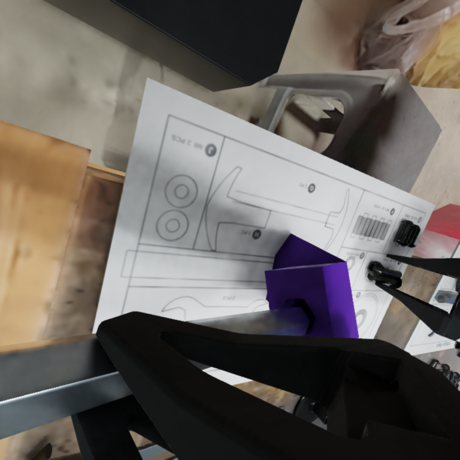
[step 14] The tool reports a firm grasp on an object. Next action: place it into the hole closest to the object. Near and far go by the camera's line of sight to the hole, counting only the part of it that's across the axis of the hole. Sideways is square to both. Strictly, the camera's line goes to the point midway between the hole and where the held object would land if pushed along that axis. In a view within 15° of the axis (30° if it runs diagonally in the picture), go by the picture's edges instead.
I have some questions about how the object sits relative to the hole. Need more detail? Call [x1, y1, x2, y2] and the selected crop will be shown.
[200, 260, 330, 390]
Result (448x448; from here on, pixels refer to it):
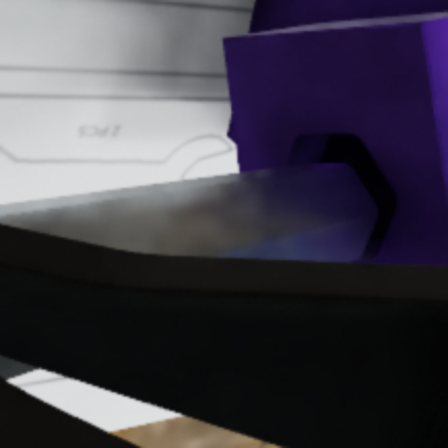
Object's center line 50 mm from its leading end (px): (175, 246)
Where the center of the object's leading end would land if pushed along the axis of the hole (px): (338, 206)
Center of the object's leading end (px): (330, 210)
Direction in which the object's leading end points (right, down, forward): [0.61, 0.16, 0.78]
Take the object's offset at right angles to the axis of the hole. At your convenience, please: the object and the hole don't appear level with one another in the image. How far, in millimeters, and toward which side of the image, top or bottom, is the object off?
Toward the bottom, 2.0 mm
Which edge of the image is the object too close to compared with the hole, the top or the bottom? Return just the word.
bottom
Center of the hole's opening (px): (334, 195)
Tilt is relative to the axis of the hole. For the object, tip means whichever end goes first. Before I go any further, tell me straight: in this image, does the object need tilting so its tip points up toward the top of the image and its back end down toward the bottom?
Yes
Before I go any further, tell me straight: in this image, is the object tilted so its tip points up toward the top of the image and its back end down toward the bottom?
No
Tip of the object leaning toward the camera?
No
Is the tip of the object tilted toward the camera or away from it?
away
